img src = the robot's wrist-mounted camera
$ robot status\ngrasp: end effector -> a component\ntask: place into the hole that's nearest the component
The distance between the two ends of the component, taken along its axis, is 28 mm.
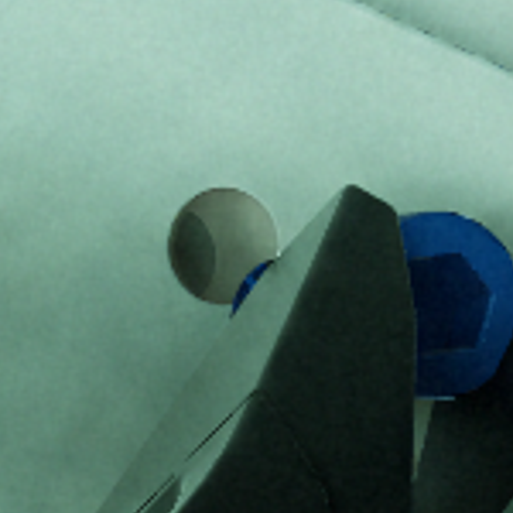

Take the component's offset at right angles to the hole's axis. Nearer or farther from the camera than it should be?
farther
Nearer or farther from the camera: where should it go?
nearer
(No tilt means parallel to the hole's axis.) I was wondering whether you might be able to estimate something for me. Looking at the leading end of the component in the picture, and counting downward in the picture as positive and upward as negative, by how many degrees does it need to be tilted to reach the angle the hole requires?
+2°
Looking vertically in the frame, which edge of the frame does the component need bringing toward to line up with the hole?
The top edge
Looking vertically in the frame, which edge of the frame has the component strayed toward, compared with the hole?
The bottom edge
